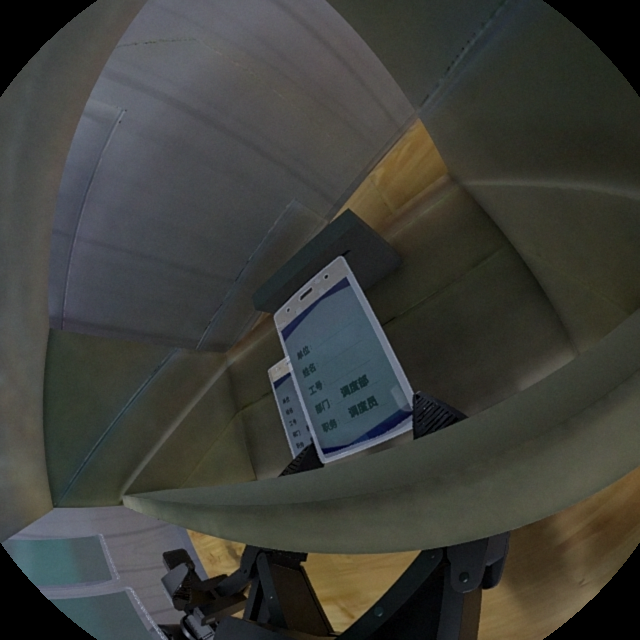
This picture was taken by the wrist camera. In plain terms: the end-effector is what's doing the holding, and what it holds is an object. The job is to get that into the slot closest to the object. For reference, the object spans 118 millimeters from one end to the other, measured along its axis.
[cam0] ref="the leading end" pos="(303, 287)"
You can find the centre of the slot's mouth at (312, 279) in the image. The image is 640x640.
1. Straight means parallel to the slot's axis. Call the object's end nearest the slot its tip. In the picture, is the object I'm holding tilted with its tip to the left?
Yes
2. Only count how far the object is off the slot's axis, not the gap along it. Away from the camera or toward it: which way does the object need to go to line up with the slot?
away
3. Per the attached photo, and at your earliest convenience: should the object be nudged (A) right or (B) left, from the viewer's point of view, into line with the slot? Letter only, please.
A
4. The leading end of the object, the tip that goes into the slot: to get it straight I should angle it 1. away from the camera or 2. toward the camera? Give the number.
2
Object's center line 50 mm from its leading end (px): (327, 346)
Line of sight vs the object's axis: 53.3°
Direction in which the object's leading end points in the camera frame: [-0.33, -0.81, 0.48]
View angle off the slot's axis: 55.5°
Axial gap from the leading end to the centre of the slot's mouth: 1.0 cm
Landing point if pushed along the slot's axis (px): (299, 276)
